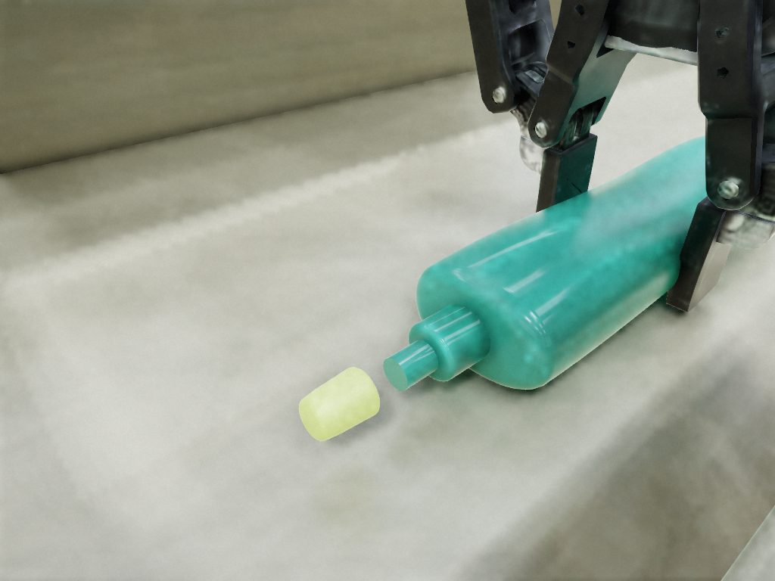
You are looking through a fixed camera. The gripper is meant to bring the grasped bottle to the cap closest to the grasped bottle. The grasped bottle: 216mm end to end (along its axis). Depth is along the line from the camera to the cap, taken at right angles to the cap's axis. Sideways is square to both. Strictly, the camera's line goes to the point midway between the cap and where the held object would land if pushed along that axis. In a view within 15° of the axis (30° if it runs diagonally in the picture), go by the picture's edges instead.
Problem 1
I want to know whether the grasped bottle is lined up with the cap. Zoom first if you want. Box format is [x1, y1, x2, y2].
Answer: [330, 280, 500, 450]
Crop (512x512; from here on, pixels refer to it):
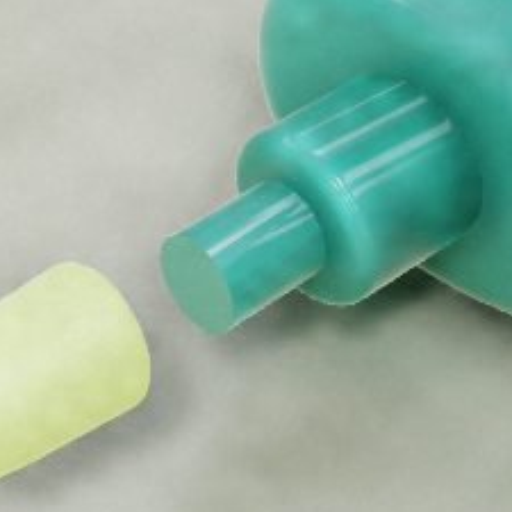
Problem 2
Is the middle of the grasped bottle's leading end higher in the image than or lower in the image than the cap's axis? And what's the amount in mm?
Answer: Lower, 0.5 mm
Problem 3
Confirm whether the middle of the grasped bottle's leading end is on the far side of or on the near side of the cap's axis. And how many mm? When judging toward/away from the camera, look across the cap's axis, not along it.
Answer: Far side, 1.6 mm
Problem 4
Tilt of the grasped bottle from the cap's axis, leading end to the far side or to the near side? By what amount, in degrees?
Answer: Far side, 1°
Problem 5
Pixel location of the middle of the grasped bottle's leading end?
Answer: (195,284)
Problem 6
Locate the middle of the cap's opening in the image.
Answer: (104,329)
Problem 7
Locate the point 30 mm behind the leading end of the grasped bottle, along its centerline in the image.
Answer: (449,129)
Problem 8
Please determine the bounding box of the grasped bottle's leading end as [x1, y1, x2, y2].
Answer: [160, 235, 233, 333]
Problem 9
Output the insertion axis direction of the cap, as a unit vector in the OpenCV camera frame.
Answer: [-0.75, 0.35, -0.56]
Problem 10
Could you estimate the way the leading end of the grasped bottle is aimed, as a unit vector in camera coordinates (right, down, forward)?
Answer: [-0.75, 0.37, -0.54]
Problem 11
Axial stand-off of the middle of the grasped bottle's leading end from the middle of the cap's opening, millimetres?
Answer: 9.8 mm
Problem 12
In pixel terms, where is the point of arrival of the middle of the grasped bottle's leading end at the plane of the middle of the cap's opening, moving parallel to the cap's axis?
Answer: (99,341)
